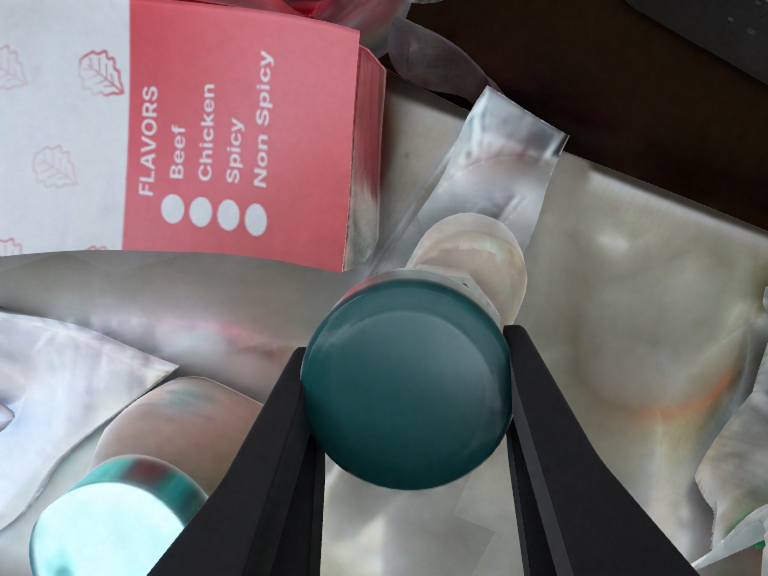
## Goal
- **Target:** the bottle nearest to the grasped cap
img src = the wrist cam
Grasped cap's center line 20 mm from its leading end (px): (407, 387)
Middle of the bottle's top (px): (436, 335)
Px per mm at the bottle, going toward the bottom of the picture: 4.3
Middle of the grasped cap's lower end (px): (409, 358)
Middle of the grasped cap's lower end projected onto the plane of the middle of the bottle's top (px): (413, 333)

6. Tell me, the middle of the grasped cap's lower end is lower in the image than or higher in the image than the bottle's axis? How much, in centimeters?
Higher, 0.03 cm

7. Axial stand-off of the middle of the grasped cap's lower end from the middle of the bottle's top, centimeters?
Can't tell exactly when looking along the axis: about 1.20 to 2.90 cm. A look from the side would help.
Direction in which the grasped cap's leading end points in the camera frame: [0.06, -0.13, 0.99]
